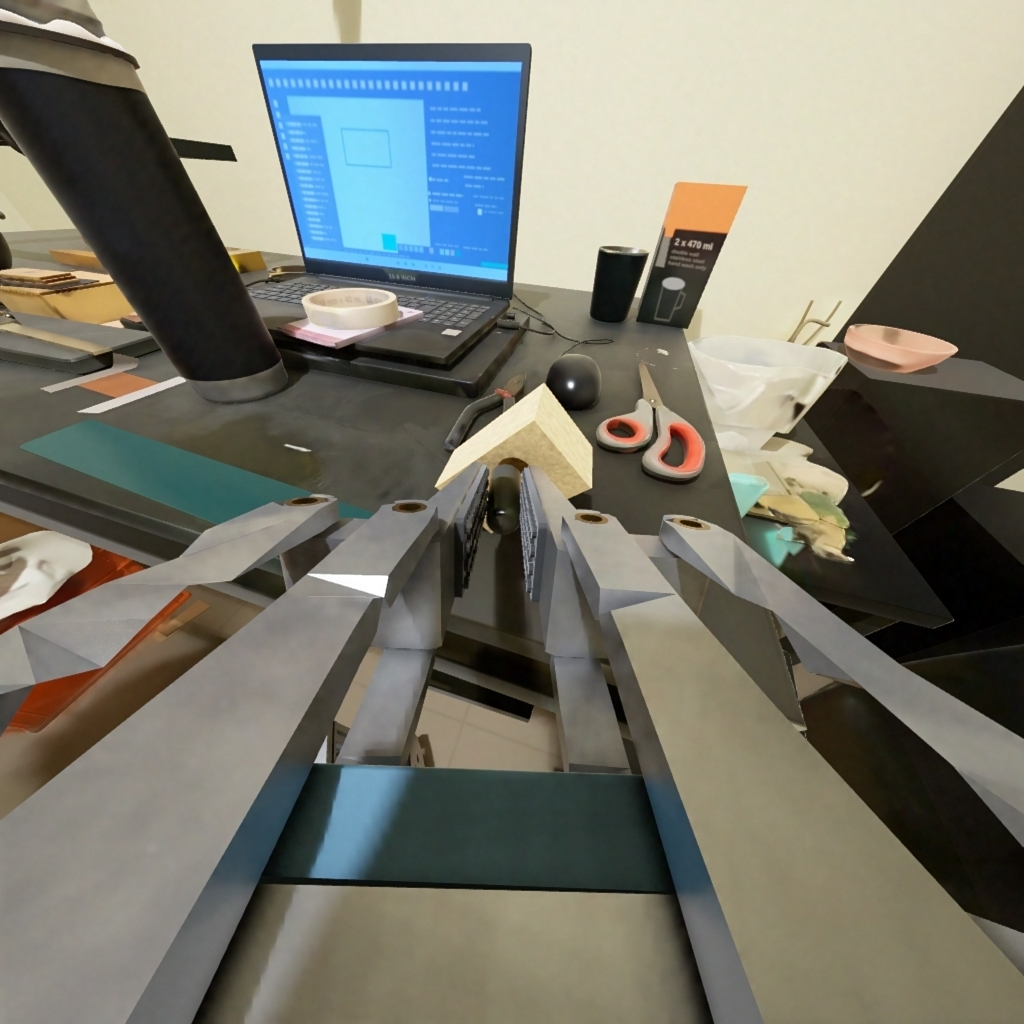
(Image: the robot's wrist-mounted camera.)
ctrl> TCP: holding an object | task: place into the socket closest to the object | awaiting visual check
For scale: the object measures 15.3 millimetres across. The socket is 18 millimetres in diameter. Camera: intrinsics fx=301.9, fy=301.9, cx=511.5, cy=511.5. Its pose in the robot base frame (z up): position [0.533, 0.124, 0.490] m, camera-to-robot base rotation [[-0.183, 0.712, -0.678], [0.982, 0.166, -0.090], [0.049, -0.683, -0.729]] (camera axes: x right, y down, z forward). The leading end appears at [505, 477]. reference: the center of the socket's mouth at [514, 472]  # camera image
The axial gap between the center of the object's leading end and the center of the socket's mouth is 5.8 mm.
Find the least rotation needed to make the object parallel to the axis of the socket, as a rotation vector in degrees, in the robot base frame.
[0, 5, -9]

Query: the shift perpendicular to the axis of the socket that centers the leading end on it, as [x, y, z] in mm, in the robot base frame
[0.0, 3.1, -0.6]

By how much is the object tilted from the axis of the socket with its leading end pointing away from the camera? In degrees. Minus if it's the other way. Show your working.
Leading end at [505, 477]
30 mm back along its center line: [502, 519]
If it were straight, that would be at [491, 522]
The difference has a component of 5.1 px toward the camera
At about 1.54 px/mm, that's 5.1 / 1.54 = 3.3 mm
Its back end leans asin(3.3 / 30) = 6° that way, so its leading end points away from the camera
Answer: +6

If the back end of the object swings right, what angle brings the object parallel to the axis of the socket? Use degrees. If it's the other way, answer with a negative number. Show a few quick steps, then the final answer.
Leading end at [505, 477]
30 mm back along its center line: [502, 519]
If it were straight, that would be at [491, 522]
The difference has a component of 9.7 px right
At about 2.39 px/mm, that's 9.7 / 2.39 = 4.1 mm
Its back end leans asin(4.1 / 30) = 8° that way, so its leading end points left
Answer: -8

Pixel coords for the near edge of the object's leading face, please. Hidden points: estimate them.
[509, 464]

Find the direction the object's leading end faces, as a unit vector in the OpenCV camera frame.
[0.03, -0.67, 0.74]

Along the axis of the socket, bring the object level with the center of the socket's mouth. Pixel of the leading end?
[508, 470]

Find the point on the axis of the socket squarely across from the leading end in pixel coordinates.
[511, 479]
